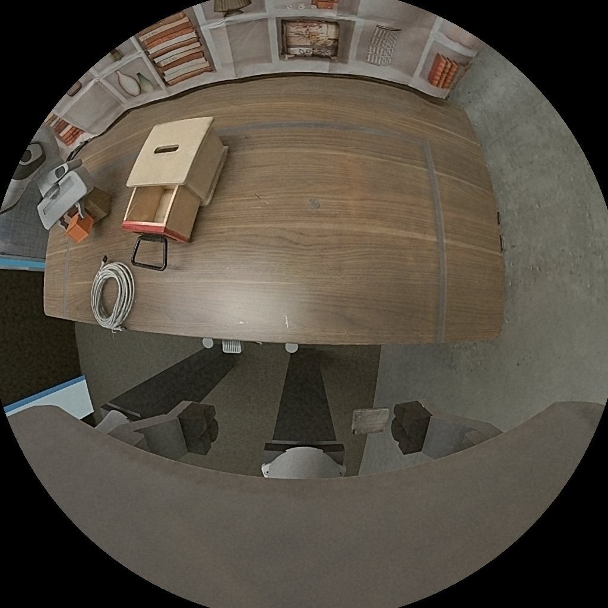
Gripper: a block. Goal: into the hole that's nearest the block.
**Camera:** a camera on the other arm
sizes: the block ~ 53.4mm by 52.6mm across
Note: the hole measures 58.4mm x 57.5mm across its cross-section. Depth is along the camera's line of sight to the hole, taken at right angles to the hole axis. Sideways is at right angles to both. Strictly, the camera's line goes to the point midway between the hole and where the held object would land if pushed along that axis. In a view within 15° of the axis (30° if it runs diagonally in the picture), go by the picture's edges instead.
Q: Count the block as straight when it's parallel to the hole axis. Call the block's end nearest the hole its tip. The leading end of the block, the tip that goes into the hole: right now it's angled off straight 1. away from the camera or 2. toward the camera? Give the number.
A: 1

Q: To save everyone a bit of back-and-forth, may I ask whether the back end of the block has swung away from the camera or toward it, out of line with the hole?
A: Toward
